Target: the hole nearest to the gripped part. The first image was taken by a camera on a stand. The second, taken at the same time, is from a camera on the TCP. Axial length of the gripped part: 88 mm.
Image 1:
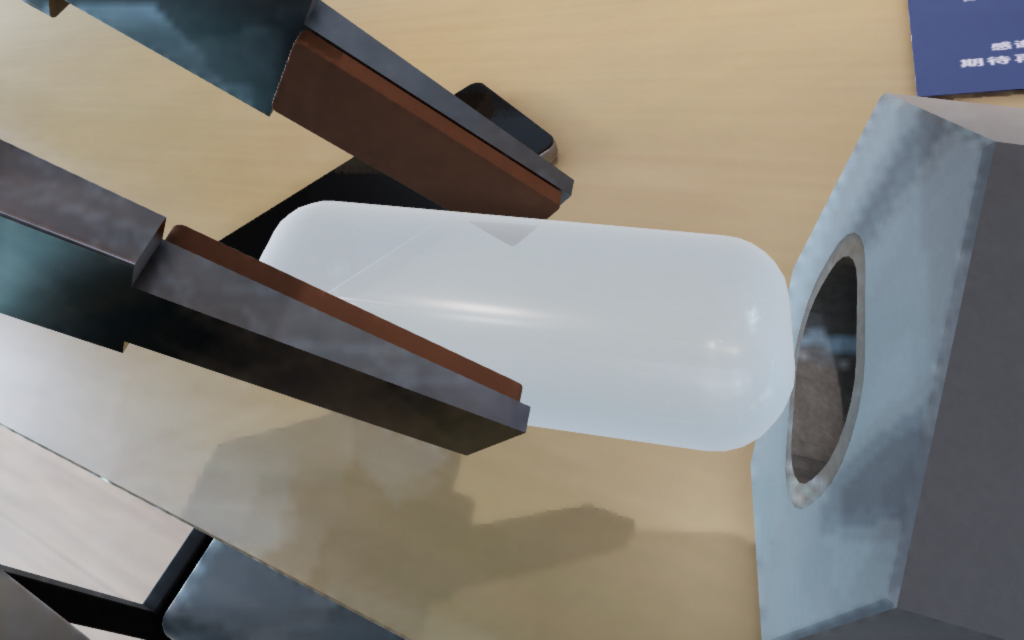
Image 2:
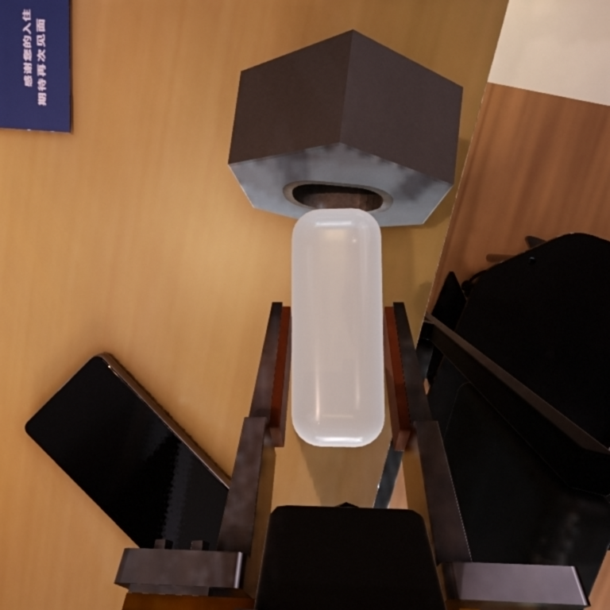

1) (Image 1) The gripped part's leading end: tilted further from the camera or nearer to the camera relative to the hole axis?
further
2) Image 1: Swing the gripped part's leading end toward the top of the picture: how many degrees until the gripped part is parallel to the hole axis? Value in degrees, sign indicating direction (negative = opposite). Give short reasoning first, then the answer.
Leading end at (785, 349)
50 mm back along its center line: (473, 314)
If it were straight, that would be at (483, 285)
The difference has a component of 29.6 px toward the bottom of the picture
At about 5.83 px/mm, that's 29.6 / 5.83 = 5.1 mm
Its rear end leans asin(5.1 / 50) = 6° that way, so its leading end points toward the top of the picture
Final answer: -6
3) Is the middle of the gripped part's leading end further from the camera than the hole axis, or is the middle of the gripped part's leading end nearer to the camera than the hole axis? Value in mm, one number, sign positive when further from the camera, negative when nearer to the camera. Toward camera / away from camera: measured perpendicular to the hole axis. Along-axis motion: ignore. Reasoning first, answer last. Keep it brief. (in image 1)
Image 1: leading end at (785, 349), hole at (821, 367)
Image 2: leading end at (335, 211), hole at (337, 199)
Let g be the gap along the axis, d the offset away from image 1's camera, and s the offset downward in image 1
s ≈ -1.6 mm
In image 1 it looks 5.4 mm out along the axis: 0.97 g + 0.25 d = 5.4
In image 2 it looks 0.0 mm across the axis (right is positive): -0.53 d + 0.85 s = 0.0
Solving: g = 6.2 mm, d = -2.6 mm
Final answer: -2.6
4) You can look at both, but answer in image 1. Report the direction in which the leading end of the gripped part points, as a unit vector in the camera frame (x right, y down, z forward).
[0.98, 0.11, -0.16]
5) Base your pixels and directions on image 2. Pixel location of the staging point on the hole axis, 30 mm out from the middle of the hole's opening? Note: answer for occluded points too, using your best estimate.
(328, 273)
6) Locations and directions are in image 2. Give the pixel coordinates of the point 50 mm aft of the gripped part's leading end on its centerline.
(337, 340)
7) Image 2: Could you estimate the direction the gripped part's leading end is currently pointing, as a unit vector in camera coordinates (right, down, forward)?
[0.00, -1.00, 0.09]
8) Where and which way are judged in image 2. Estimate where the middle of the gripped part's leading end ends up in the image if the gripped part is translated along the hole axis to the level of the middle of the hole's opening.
(337, 196)
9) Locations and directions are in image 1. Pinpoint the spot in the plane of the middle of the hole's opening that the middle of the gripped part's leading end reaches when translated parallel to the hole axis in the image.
(828, 358)
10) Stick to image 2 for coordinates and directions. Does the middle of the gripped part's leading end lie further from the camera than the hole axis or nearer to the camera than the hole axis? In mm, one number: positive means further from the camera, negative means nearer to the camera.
-3.2
